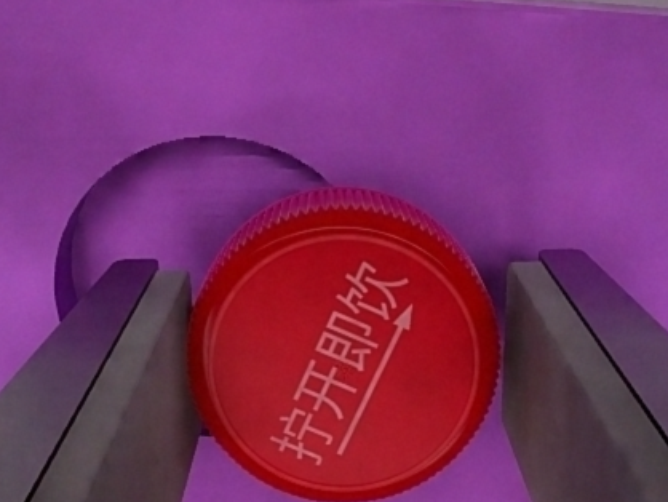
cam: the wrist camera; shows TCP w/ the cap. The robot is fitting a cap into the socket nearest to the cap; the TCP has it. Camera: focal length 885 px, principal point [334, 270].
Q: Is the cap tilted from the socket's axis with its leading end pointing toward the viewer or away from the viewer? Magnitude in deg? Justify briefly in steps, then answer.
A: If it were straight, the cap would be seen about 24° from end-on
It's seen about 17° from end-on
Its tail end leans 24 - 17 = 7° toward the viewer, so its leading end points away from the viewer
So: away, 7°
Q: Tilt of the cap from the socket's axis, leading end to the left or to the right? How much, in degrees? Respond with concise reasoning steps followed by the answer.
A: Leading end at [341, 326]
10 mm back along its center line: [343, 358]
If it were straight, that would be at [345, 368]
The difference has a component of 3.4 px to the left
At about 10.56 px/mm, that's 3.4 / 10.56 = 0.3 mm
Its tail end leans asin(0.3 / 10) = 2° that way, so its leading end points to the right
So: right, 2°
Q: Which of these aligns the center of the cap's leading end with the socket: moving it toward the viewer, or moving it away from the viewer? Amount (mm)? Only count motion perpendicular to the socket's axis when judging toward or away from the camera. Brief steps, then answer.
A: Leading end at [341, 326], socket at [217, 296]
Gap along the axis ≈ 5.1 mm
Pushed straight in, it lands at [340, 307]
Its miss has a component of 2.4 px away from the viewer
Scale that way ≈ 8.41 px/mm
Offset = 2.4 / 8.41 = 0.3 mm
So: toward, 0.3 mm
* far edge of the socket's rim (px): [210, 436]
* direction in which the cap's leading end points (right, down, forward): [-0.01, -0.24, 0.97]
